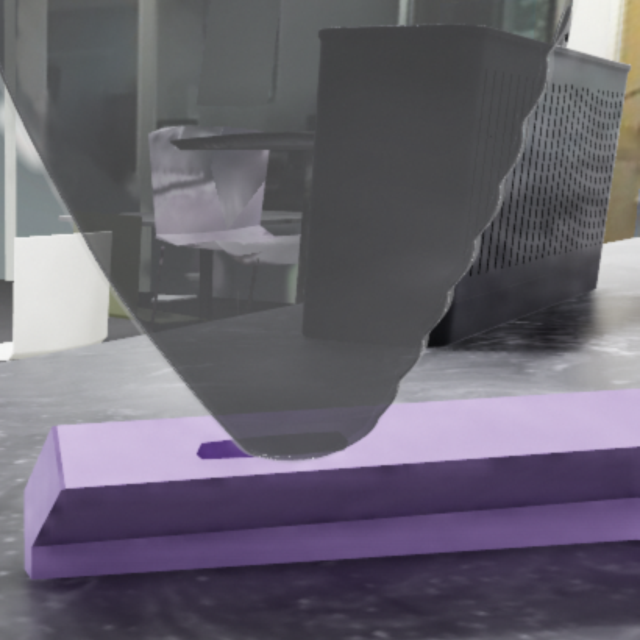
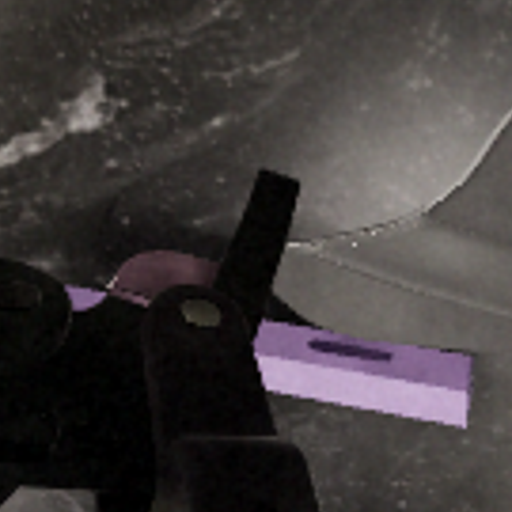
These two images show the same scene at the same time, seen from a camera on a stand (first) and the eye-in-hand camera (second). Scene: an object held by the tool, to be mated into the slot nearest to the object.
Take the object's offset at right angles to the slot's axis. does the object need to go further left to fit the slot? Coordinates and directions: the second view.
no
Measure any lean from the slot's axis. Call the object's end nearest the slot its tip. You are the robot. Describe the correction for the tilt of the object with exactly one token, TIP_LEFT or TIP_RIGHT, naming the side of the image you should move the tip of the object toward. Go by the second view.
TIP_RIGHT
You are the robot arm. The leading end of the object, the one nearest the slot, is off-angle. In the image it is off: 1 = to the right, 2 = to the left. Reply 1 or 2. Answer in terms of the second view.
2
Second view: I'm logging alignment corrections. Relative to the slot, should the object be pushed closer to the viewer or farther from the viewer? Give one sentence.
It should be pushed closer to the viewer.
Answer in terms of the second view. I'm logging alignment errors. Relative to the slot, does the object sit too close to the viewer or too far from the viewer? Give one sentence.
It sits too far from the viewer.
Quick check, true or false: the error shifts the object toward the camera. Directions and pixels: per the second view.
False
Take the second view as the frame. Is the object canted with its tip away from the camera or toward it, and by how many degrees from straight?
Tip away from the camera, 19°
